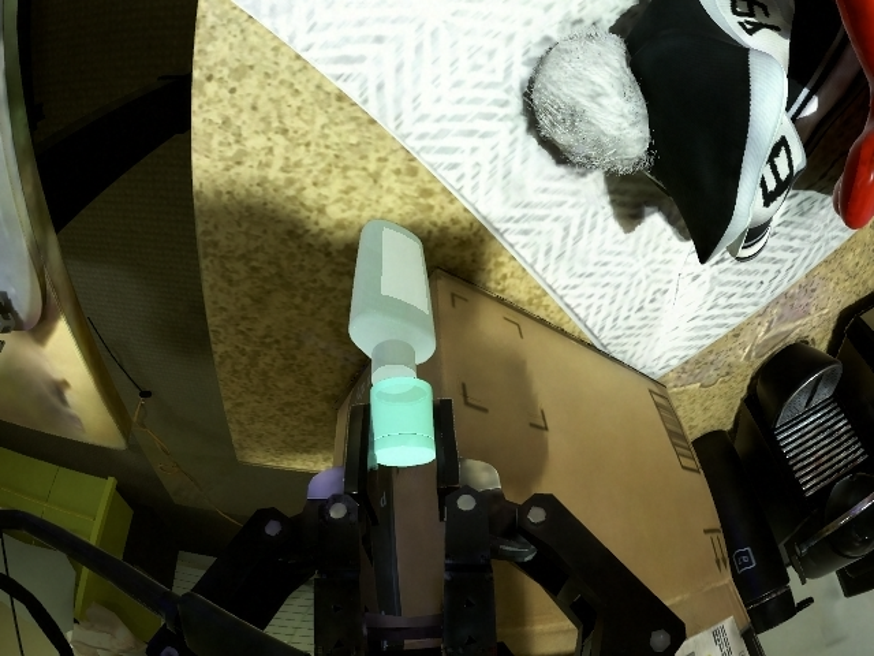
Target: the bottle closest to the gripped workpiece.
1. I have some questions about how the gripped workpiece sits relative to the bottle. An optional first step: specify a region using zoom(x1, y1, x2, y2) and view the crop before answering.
zoom(310, 310, 500, 500)
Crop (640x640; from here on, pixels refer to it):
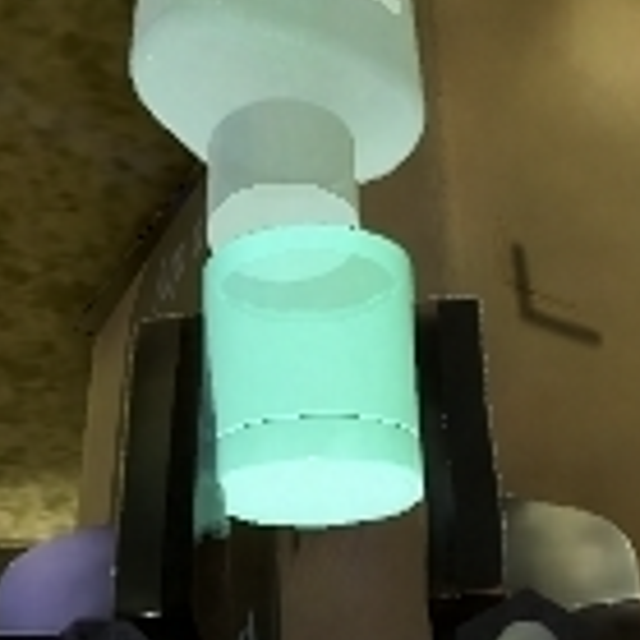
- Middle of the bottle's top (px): [283, 233]
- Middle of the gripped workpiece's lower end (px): [307, 271]
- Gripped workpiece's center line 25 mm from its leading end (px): [317, 492]
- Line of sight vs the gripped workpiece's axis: 64 degrees
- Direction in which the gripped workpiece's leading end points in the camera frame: [-0.08, -0.82, 0.57]
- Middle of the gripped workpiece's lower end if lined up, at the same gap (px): [284, 291]
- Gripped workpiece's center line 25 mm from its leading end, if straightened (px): [315, 469]
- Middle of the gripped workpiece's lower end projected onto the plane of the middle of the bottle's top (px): [305, 213]

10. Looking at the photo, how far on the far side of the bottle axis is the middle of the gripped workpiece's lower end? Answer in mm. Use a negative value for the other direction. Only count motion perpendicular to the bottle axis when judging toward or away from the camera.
-3.5

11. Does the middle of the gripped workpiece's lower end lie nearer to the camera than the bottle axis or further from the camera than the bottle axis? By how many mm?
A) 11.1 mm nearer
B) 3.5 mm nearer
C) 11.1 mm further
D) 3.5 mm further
B

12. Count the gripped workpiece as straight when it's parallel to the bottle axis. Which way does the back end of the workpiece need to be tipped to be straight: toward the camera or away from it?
The back end needs to be tipped toward the camera.

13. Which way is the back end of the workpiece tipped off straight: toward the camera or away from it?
The back end is tipped away from the camera.
